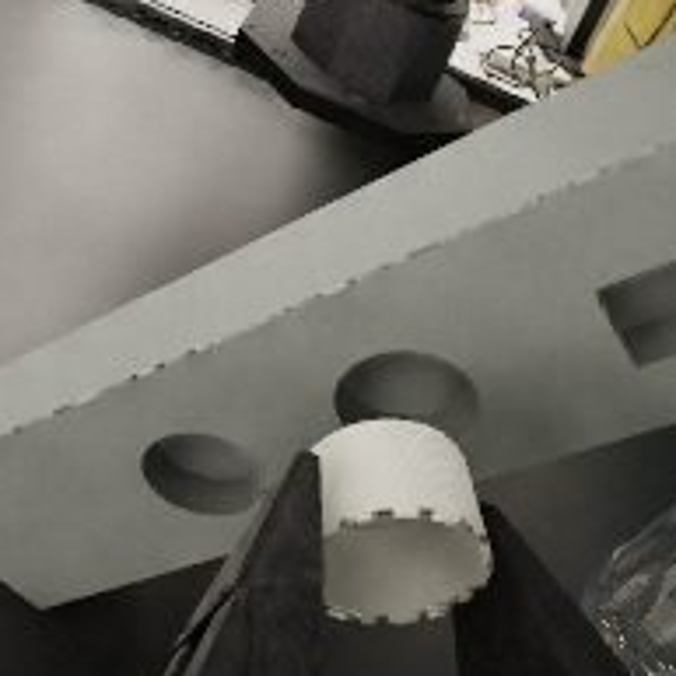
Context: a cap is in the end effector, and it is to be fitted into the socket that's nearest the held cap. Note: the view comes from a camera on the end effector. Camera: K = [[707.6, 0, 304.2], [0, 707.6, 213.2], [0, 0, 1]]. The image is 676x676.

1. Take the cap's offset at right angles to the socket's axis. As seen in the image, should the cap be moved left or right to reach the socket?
Right
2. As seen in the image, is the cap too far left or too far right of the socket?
Too far left
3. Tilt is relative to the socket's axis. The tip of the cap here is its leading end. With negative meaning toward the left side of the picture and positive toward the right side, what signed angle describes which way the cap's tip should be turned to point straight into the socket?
+9°
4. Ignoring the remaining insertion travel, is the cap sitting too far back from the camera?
No.
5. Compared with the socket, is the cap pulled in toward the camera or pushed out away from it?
Pulled in
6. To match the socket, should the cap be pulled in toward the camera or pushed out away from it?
Pushed out
